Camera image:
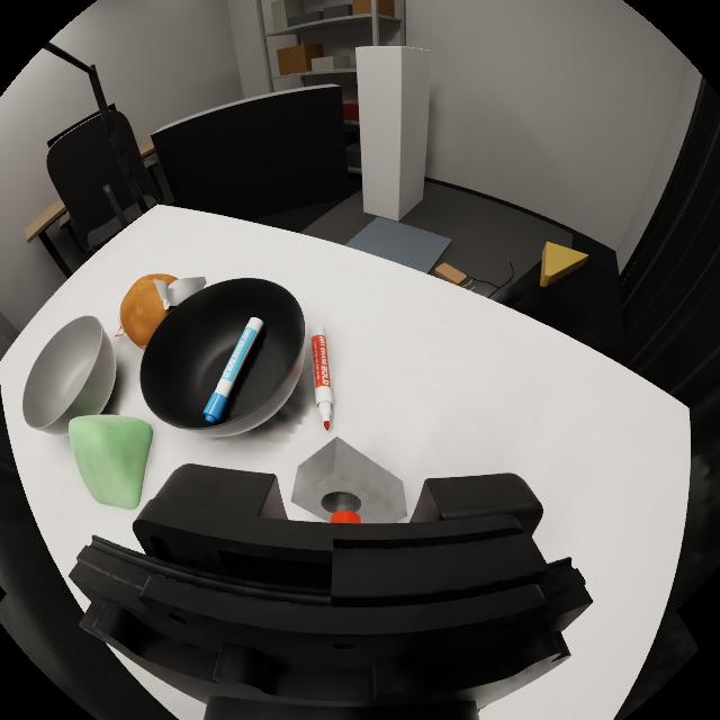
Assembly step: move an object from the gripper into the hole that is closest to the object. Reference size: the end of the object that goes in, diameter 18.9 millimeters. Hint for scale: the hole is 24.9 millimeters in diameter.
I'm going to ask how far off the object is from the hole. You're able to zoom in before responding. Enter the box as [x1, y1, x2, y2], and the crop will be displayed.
[280, 420, 400, 540]
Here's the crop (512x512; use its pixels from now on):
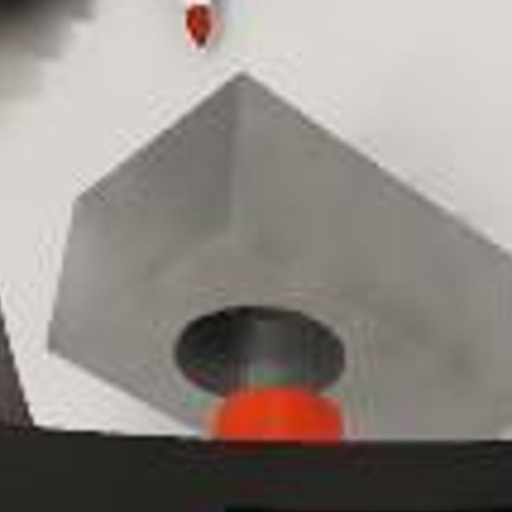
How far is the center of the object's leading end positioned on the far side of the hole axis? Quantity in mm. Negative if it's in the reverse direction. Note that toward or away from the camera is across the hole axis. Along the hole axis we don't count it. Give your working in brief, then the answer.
Leading end at (279, 422), hole at (259, 358)
Gap along the axis ≈ 21.9 mm
Pushed straight in, it lands at (284, 291)
Its miss has a component of 68.0 px nearer to the camera
Scale that way ≈ 4.2 px/mm
Offset = 68.0 / 4.2 = 16.2 mm
=> -16.2
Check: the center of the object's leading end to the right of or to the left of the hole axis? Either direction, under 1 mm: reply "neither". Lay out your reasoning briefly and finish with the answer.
Leading end at (279, 422), hole at (259, 358)
Gap along the axis ≈ 21.9 mm
Pushed straight in, it lands at (284, 291)
Its miss has a component of 21.5 px to the right
Scale that way ≈ 7.15 px/mm
Offset = 21.5 / 7.15 = 3.0 mm
=> Right
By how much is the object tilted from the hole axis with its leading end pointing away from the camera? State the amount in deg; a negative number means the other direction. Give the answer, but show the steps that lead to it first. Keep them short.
If it were straight, the object would be seen about 57° from end-on
It's seen about 57° from end-on
Its tail end leans 57 - 57 = 0°
=> 0
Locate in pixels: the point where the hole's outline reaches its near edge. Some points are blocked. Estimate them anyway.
(261, 306)
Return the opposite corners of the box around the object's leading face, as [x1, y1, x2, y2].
[211, 385, 347, 456]
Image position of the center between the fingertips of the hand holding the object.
(268, 469)
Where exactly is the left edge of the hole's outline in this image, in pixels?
(173, 352)
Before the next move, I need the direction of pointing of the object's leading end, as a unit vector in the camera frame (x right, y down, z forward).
[0.00, -0.46, 0.89]
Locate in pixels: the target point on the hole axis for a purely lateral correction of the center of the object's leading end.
(253, 484)
